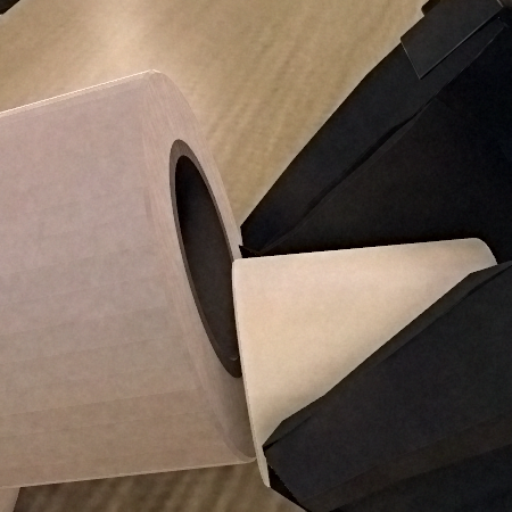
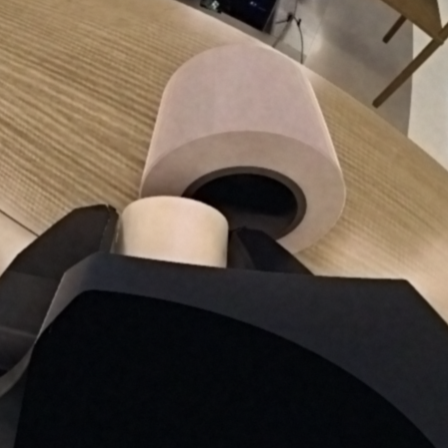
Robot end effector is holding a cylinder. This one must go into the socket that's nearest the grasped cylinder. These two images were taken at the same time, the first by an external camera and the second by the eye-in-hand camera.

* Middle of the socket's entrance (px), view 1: [209, 254]
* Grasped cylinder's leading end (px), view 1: [248, 369]
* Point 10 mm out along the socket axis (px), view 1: [278, 241]
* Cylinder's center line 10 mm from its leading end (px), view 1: [328, 365]
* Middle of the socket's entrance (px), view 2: [242, 212]
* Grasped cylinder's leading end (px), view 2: [174, 222]
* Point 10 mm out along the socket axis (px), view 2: [243, 243]
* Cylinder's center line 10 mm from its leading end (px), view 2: [170, 257]
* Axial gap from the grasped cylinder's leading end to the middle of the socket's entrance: 3.2 mm
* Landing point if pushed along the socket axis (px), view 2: [176, 213]
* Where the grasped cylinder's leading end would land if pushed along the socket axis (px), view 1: [224, 373]
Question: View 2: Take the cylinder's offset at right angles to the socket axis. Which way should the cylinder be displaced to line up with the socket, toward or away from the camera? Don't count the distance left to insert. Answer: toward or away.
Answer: toward
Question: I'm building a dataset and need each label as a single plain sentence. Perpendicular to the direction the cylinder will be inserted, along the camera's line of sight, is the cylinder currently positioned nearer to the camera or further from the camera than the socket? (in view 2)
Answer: It is positioned further from the camera.
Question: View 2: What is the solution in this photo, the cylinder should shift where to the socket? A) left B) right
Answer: B
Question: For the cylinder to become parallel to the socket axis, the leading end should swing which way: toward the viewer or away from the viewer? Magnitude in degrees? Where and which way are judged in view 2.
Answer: Away, 9.2°
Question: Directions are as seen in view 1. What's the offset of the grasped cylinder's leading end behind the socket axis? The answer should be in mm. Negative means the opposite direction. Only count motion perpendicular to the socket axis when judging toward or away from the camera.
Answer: -8.9
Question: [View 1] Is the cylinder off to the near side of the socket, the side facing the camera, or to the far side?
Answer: near
